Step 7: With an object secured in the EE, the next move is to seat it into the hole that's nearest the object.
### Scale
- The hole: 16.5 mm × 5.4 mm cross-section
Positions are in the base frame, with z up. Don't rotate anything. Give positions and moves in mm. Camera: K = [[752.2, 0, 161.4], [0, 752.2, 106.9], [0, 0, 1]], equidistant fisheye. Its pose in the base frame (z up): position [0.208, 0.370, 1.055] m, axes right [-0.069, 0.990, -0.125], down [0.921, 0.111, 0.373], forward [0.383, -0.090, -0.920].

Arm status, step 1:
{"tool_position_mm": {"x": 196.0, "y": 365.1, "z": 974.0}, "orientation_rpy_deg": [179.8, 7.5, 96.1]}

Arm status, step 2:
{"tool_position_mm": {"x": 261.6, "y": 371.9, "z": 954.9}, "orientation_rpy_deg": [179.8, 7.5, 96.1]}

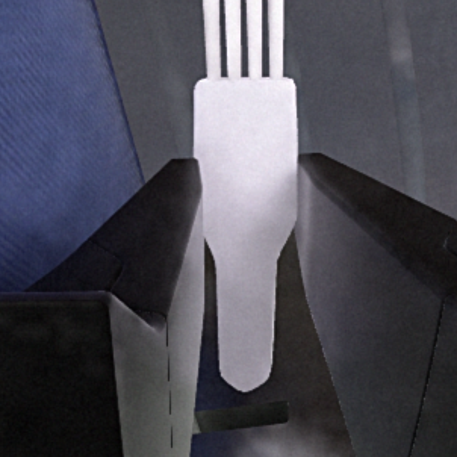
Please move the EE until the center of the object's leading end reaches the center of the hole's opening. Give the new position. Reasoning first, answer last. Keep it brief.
Now at {"x": 261.6, "y": 371.9, "z": 954.9}
Move by {"x": 7.1, "y": -0.1, "z": 0.1}
x: 261.6 + 7.1 = 268.7
y: 371.9 - 0.1 = 371.8
z: 954.9 + 0.1 = 955.0
So: {"x": 268.7, "y": 371.8, "z": 955.0}
